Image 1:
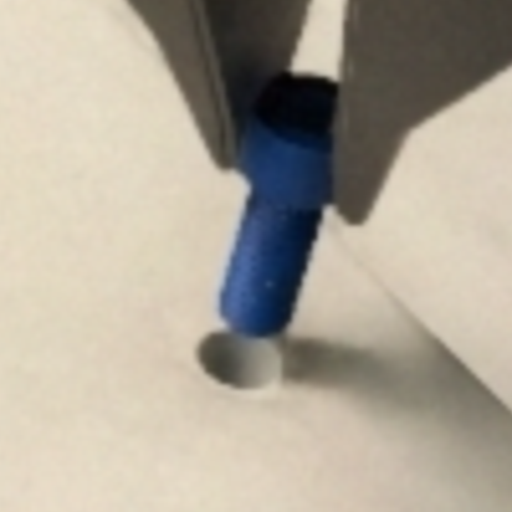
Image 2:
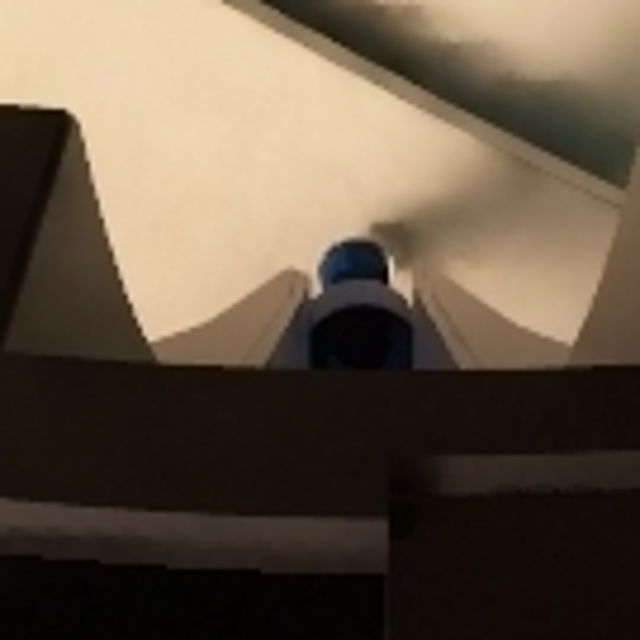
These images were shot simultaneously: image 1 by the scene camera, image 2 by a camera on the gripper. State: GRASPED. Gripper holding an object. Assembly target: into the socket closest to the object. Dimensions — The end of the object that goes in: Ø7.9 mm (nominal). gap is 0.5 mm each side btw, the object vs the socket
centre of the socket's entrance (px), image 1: (239, 358)
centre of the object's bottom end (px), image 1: (254, 312)
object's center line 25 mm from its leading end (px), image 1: (307, 132)
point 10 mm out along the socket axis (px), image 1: (260, 289)
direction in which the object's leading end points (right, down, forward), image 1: [-0.17, 0.74, 0.66]
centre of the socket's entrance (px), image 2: (356, 272)
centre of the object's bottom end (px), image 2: (354, 269)
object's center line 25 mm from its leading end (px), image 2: (361, 348)
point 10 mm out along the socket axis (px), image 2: (359, 299)
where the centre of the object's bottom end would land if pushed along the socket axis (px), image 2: (353, 256)
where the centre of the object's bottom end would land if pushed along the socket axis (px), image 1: (244, 346)
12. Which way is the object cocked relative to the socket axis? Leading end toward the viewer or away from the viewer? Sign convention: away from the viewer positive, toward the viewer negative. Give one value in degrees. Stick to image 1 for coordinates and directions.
1
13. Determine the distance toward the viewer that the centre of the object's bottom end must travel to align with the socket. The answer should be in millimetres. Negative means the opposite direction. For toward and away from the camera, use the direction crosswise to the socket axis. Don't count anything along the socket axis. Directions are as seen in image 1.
2.1
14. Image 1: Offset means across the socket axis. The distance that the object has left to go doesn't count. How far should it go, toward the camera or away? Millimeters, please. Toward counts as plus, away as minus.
+2.1 mm
